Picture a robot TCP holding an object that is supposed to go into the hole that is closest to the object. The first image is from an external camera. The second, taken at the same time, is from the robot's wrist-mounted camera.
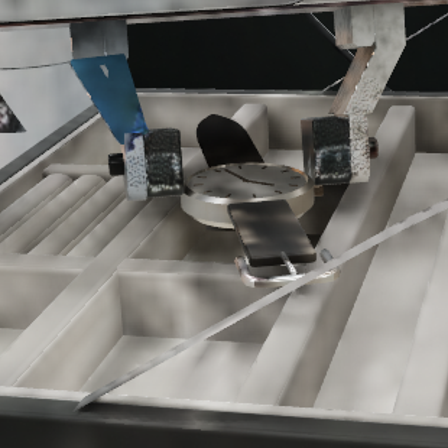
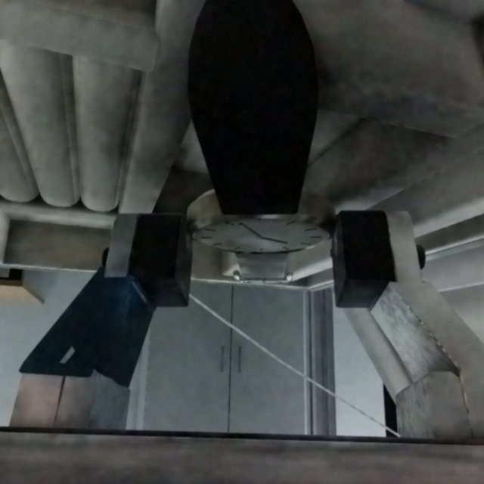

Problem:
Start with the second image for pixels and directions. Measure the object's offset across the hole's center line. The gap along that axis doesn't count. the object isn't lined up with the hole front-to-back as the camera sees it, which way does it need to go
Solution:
forward, toward the camera

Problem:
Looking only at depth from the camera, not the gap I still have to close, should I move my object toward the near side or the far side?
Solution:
Toward the near side.

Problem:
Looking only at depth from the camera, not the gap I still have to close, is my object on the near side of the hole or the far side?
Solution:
It's on the far side.
